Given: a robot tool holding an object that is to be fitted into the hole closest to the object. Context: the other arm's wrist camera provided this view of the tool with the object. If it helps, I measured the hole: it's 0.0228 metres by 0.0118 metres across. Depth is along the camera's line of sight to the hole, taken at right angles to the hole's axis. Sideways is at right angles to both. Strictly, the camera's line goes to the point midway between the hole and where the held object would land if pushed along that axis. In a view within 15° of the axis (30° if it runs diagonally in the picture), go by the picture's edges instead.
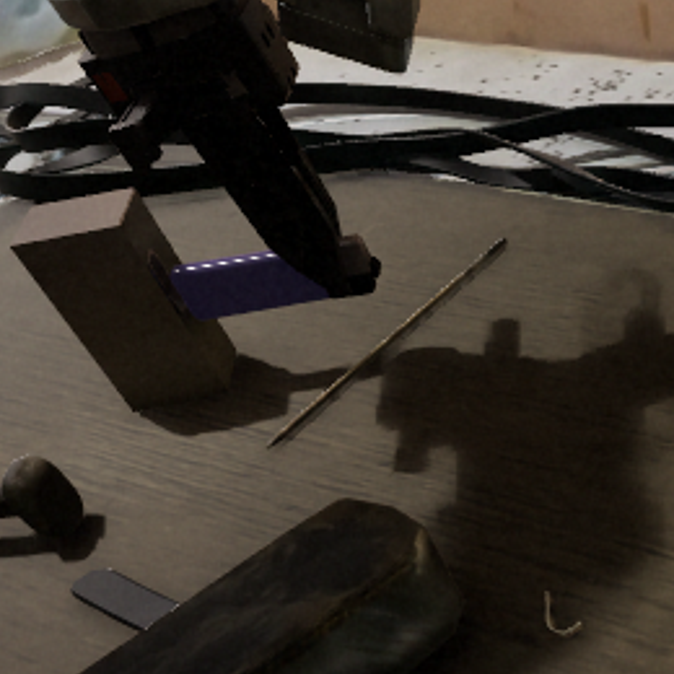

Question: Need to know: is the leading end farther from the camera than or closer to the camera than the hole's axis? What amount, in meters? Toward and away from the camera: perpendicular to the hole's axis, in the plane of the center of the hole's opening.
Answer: Hard to tell from this view: probably between 0.0000 m and 0.0140 m farther. I'd look again from closer, or from another side.
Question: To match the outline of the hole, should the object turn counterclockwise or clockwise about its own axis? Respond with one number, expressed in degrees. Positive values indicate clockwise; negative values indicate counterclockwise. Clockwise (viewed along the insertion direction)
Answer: -3
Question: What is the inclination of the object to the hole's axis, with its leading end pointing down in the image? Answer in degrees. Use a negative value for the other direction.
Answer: -1
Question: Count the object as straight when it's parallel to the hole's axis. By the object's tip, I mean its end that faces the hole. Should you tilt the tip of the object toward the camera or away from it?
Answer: toward
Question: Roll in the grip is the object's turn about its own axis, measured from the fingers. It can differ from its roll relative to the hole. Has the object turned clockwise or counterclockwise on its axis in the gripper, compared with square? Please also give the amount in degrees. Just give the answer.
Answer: Clockwise, 3°
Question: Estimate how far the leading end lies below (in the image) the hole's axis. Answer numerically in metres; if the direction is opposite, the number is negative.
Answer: 0.0053
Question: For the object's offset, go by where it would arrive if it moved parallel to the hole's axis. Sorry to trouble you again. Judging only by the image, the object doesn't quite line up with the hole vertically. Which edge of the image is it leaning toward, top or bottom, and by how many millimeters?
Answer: Bottom, 5.3 mm
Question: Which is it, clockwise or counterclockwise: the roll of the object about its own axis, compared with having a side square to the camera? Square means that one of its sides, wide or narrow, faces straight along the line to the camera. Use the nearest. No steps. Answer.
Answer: Counterclockwise
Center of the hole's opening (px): x=168, y=283
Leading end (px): x=182, y=294
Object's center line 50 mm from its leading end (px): x=300, y=274
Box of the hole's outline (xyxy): [149, 253, 185, 311]
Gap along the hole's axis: 0.0016 m
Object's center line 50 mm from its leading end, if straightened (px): x=300, y=271
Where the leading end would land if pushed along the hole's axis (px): x=178, y=295
